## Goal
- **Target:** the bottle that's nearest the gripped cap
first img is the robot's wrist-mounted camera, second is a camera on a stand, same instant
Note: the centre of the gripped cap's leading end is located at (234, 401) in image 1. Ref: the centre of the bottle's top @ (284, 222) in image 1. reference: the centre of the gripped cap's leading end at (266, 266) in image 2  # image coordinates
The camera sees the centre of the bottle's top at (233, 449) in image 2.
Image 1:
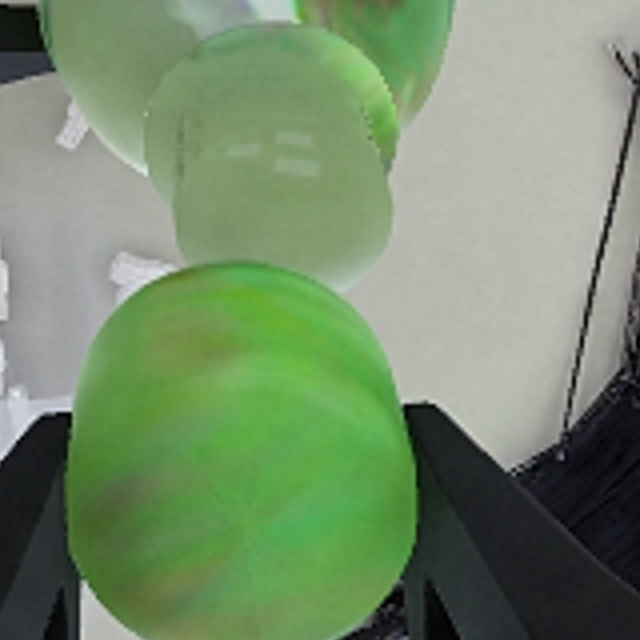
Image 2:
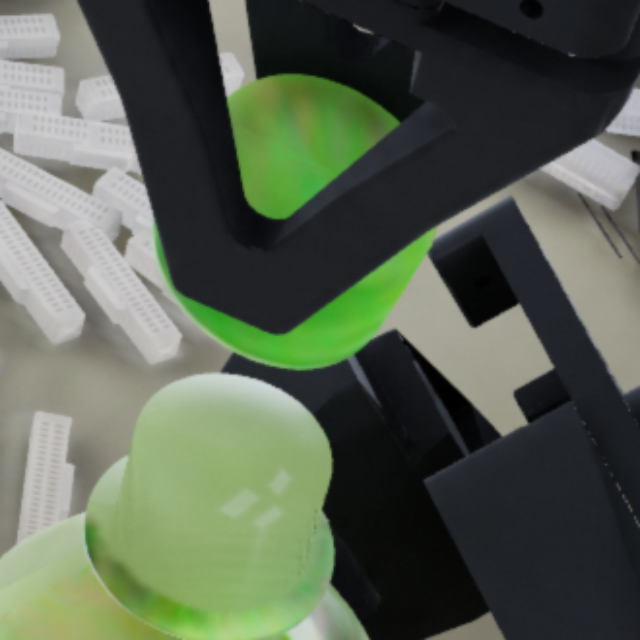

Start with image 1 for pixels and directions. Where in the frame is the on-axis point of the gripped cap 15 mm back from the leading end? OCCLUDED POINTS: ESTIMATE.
(240, 493)
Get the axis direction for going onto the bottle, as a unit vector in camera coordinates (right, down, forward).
[-0.03, -0.50, 0.86]
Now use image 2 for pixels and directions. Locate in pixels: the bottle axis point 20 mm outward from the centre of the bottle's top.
(266, 339)
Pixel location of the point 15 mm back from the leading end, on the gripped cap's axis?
(318, 191)
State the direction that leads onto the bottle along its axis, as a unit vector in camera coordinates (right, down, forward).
[-0.18, 0.65, 0.74]
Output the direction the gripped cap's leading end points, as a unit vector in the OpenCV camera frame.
[-0.38, 0.56, 0.73]
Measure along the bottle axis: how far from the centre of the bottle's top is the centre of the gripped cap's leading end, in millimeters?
24.4 mm
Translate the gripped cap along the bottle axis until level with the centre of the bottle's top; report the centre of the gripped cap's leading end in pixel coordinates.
(227, 401)
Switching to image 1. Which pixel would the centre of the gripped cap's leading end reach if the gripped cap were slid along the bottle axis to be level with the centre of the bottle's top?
(223, 249)
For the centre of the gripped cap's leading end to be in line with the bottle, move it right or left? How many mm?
Right, 7.0 mm
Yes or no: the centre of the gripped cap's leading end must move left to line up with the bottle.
No
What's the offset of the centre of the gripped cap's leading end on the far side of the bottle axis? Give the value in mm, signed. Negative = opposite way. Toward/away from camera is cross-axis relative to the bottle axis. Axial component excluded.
2.8
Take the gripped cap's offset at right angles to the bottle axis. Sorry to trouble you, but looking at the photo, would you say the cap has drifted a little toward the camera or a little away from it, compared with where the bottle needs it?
away
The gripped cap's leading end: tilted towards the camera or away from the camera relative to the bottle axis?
Away
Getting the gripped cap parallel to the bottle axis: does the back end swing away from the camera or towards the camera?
Away
